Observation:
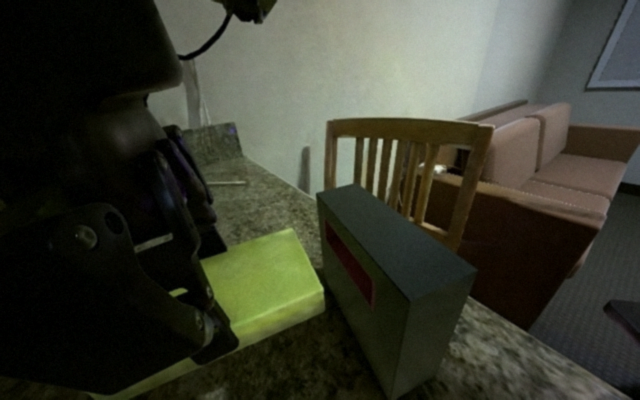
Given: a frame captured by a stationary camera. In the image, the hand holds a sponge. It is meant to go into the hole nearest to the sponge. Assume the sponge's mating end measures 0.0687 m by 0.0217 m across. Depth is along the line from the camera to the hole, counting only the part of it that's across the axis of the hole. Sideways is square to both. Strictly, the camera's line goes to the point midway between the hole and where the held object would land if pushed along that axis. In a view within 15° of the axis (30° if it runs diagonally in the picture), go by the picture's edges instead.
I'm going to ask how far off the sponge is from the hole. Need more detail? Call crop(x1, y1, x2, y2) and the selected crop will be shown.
crop(160, 110, 400, 350)
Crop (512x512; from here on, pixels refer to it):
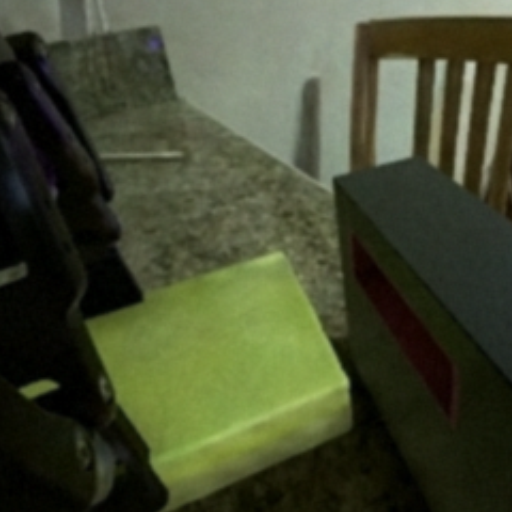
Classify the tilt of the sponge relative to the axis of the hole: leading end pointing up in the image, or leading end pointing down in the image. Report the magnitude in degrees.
Up, 0.8°
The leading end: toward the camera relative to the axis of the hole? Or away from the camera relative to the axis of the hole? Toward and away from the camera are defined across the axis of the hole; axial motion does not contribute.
Away
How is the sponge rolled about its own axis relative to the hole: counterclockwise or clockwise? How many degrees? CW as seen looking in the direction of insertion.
Clockwise, 0.5°
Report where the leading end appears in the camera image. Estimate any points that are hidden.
(315,325)
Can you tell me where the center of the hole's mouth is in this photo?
(393,311)
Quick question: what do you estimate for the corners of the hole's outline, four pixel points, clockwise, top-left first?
(351,230), (453,364), (450,420), (355,277)
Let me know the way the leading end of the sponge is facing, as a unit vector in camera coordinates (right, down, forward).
[0.92, -0.25, 0.29]
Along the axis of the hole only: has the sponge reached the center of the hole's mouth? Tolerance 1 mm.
No
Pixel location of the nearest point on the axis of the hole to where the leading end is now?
(322,336)
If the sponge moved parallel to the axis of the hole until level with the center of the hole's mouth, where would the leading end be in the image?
(382,302)
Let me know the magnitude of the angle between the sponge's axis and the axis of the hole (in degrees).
0.9°
